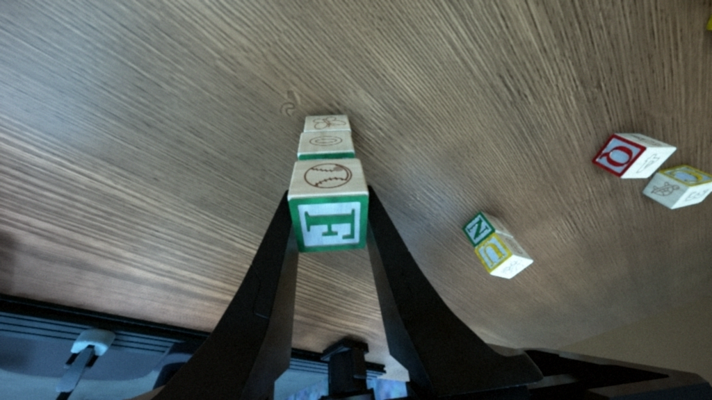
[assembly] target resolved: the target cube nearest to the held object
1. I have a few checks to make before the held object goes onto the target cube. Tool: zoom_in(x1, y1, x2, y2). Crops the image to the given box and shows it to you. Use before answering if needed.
zoom_in(260, 90, 420, 250)
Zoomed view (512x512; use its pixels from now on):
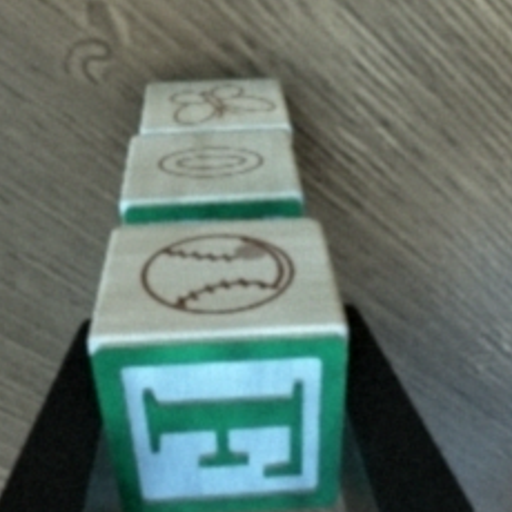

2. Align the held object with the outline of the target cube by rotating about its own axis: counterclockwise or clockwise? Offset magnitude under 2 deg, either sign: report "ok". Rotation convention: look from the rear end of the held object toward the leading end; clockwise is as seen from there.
ok

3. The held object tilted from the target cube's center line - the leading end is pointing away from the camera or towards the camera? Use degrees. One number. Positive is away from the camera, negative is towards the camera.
1

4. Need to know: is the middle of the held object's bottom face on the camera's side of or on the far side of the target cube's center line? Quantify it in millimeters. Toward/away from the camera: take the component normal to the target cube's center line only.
Camera's side, 3.7 mm

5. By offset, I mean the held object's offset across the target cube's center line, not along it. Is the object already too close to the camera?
Yes

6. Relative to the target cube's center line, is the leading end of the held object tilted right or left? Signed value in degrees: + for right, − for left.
1

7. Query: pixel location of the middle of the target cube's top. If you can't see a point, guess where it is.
(219, 279)

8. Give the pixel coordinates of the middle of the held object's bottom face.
(223, 304)

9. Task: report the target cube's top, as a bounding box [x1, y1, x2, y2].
[120, 198, 303, 351]

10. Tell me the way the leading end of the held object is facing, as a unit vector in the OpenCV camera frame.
[-0.10, -0.60, 0.79]

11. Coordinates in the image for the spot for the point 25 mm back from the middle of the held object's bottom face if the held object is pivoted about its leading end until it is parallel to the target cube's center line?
(229, 415)

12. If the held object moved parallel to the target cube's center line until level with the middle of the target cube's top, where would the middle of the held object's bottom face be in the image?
(221, 261)
